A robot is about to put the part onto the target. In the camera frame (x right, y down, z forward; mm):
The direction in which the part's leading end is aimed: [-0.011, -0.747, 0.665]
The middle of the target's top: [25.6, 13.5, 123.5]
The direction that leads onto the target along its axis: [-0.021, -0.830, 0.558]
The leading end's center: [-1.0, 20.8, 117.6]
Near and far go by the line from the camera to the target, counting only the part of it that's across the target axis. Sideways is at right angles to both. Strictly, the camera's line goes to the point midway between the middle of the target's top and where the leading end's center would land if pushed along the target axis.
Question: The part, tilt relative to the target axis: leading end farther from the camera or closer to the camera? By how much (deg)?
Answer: Farther, 7.7°
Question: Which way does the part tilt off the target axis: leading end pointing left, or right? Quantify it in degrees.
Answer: Left, 0.4°
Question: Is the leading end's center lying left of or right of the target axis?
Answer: Left
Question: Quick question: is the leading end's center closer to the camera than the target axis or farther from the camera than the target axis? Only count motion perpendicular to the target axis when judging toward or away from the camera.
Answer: Closer
